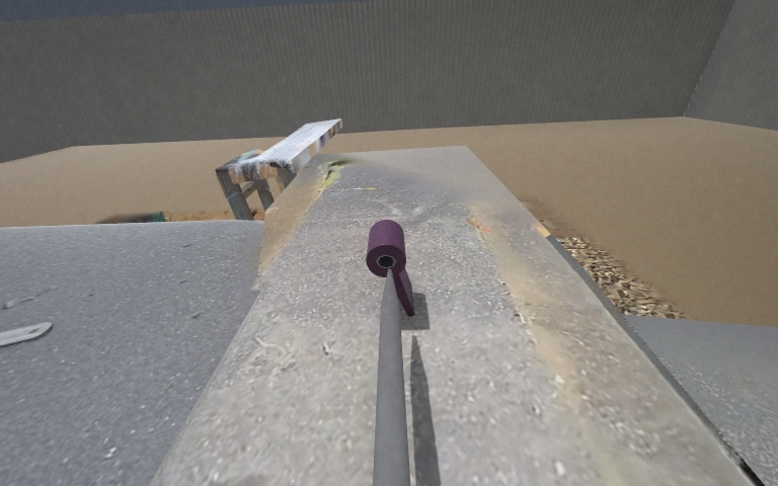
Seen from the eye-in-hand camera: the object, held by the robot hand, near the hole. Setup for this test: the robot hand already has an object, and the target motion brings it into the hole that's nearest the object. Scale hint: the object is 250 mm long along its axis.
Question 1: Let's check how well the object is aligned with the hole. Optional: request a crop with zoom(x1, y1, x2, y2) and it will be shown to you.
zoom(340, 230, 450, 340)
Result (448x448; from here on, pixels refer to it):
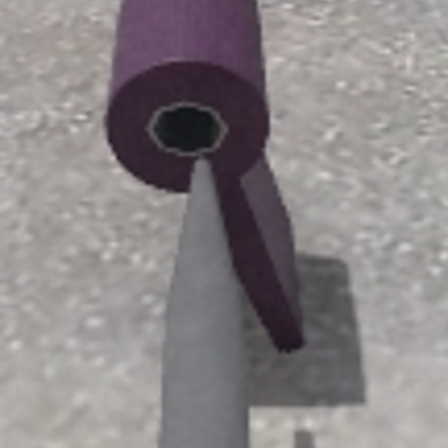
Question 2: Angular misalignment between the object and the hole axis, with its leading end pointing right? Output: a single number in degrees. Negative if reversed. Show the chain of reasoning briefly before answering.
Leading end at x=202, y=164
30 mm back along its center line: x=203, y=341
If it were straight, that would be at x=203, y=340
The difference has a component of 0.1 px left
At about 9.92 px/mm, that's 0.1 / 9.92 = 0.0 mm
Its rear end leans asin(0.0 / 30) = 0° that way
Final answer: 0
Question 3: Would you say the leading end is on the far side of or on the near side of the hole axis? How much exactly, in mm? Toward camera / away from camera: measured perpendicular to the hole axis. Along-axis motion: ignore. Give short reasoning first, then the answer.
Leading end at x=202, y=164, hole at x=187, y=129
Gap along the axis ≈ 5.2 mm
Pushed straight in, it lands at x=202, y=140
Its miss has a component of 11.2 px to the far side
Scale that way ≈ 6.47 px/mm
Offset = 11.2 / 6.47 = 1.7 mm
Final answer: 1.7 mm to the far side
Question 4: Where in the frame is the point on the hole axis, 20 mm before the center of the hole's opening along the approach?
x=185, y=230
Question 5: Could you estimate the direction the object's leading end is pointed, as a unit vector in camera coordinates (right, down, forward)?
[0.00, -0.52, 0.86]
